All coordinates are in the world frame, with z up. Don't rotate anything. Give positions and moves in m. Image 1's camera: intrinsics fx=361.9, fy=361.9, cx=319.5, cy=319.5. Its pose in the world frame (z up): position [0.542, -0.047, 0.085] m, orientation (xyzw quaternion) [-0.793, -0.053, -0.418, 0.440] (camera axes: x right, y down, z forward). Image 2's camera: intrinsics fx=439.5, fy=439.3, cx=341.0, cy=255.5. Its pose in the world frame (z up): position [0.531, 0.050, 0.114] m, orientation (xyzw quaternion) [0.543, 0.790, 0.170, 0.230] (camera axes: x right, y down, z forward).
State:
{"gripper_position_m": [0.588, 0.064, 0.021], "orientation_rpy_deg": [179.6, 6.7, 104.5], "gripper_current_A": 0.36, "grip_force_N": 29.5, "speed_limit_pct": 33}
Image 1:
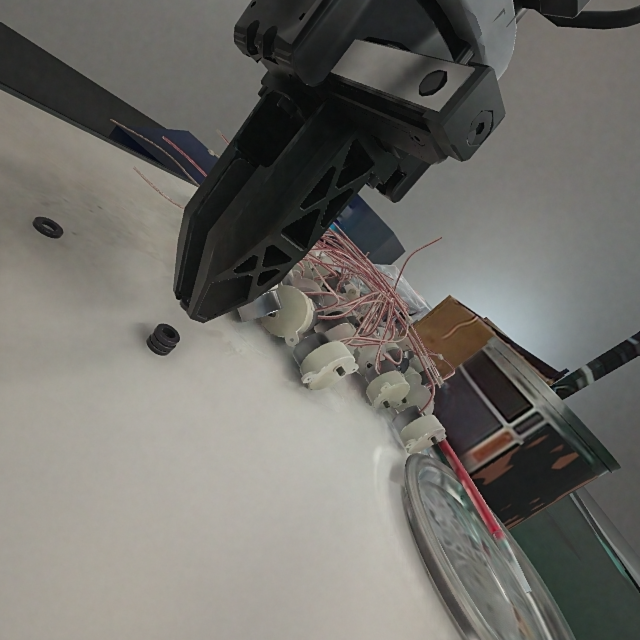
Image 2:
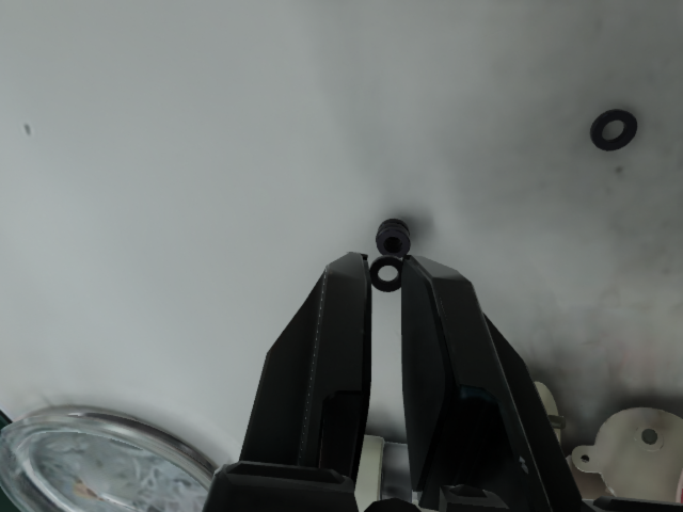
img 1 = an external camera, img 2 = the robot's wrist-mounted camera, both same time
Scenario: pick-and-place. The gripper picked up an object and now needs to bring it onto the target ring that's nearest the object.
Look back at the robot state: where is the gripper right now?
[0.588, 0.064, 0.021]

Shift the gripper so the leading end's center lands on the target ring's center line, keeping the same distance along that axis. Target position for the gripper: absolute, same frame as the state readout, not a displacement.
[0.588, 0.064, 0.021]

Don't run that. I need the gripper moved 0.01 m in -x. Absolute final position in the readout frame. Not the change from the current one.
[0.578, 0.064, 0.021]
